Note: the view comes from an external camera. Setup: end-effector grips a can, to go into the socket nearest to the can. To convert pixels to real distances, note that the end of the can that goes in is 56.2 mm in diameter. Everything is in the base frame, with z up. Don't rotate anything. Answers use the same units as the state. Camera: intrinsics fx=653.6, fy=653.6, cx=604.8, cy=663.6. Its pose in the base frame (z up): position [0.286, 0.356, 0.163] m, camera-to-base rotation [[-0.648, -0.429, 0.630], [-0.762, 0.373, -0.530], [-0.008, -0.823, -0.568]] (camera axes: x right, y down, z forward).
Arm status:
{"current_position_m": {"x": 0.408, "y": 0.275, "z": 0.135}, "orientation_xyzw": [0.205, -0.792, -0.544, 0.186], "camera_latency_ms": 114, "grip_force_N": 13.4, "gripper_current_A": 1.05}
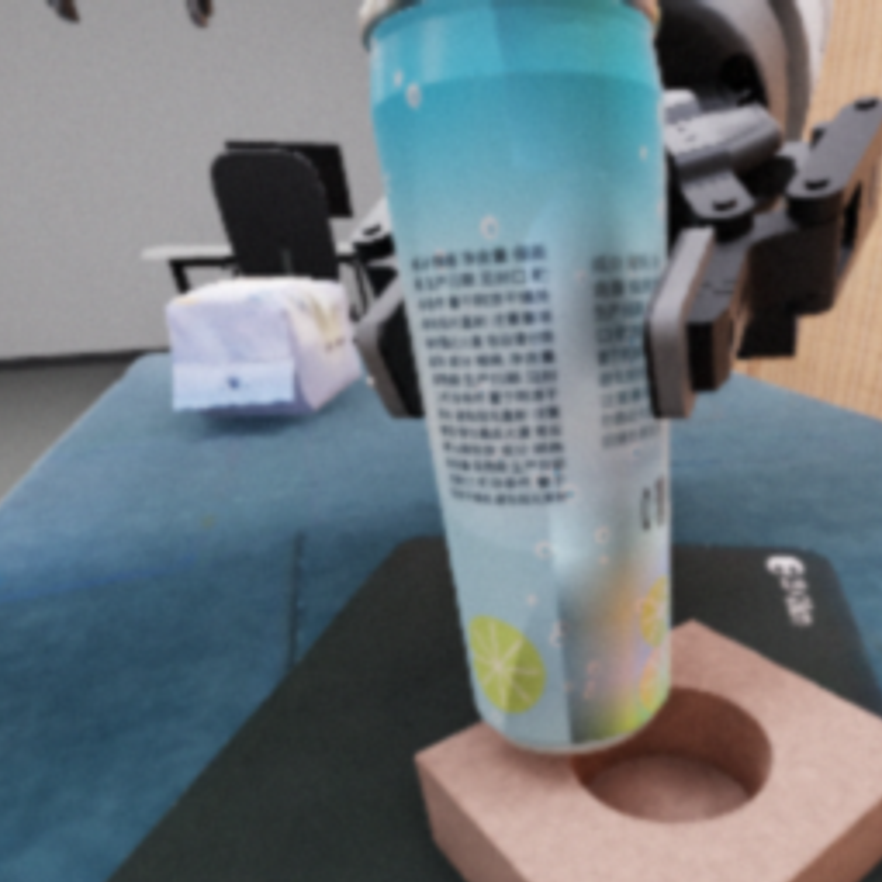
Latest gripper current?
1.05 A
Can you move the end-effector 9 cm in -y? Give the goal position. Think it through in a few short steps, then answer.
Now at {"x": 0.408, "y": 0.275, "z": 0.135}
Move by {"x": 0.000, "y": -0.090, "z": 0.000}
x: 0.408 + 0.000 = 0.408
y: 0.275 - 0.090 = 0.185
z: 0.135 + 0.000 = 0.135
Answer: {"x": 0.408, "y": 0.185, "z": 0.135}
